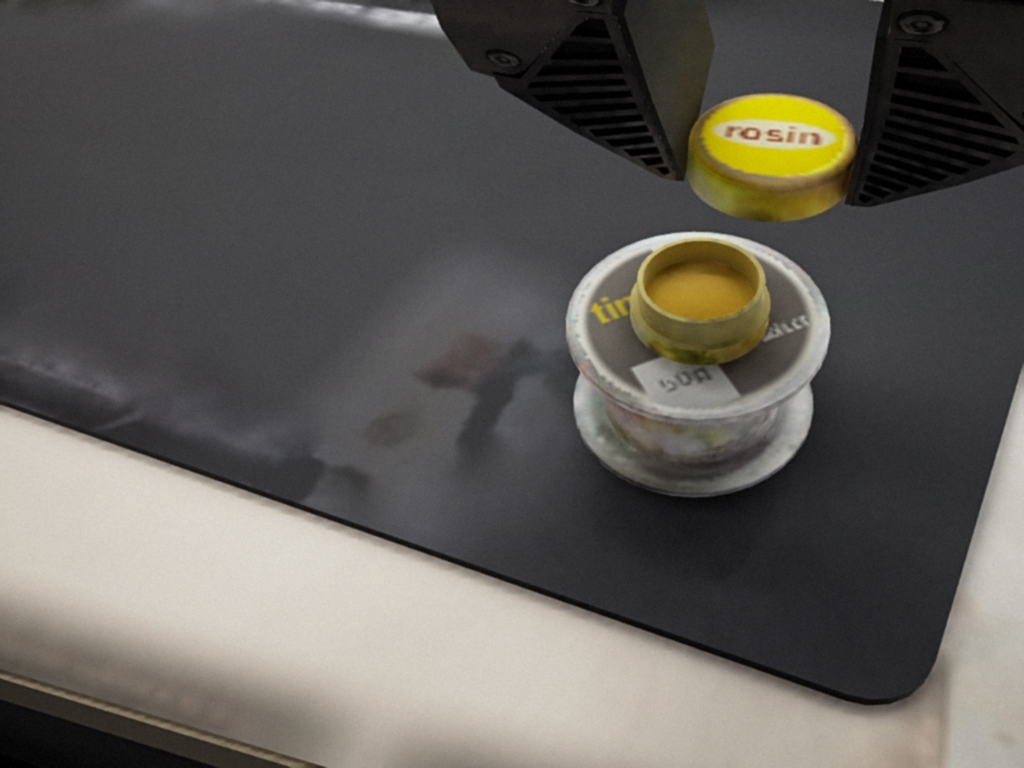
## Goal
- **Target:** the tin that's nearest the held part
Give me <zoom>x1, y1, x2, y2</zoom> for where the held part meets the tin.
<zoom>550, 40, 980, 470</zoom>
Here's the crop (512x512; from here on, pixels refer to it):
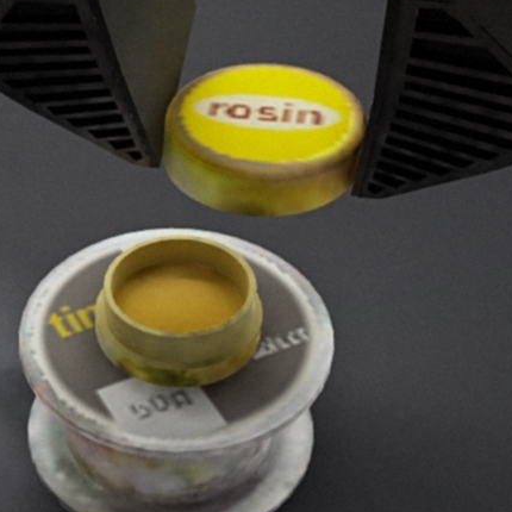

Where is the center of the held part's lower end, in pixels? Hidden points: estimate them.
x=259, y=156

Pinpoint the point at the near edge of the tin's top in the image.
x=173, y=337

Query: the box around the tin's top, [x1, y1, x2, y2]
[104, 234, 256, 337]

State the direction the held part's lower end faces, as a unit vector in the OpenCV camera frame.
[0.10, 0.66, 0.74]

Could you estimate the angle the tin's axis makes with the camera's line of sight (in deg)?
47.1°

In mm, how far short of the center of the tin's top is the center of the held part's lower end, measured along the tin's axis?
27.4 mm

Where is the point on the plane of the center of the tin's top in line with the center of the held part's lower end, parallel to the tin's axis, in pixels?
x=244, y=284

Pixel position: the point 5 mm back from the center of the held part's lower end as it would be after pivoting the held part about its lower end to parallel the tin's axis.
x=262, y=129

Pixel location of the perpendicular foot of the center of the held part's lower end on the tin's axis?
x=186, y=157

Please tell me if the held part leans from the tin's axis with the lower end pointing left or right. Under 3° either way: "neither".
neither

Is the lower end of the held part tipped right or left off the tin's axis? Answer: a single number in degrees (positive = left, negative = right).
+0.7

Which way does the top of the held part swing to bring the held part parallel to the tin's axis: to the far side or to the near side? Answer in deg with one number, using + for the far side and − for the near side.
-0.9

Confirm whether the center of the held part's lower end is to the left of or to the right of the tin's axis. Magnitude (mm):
right, 11.3 mm
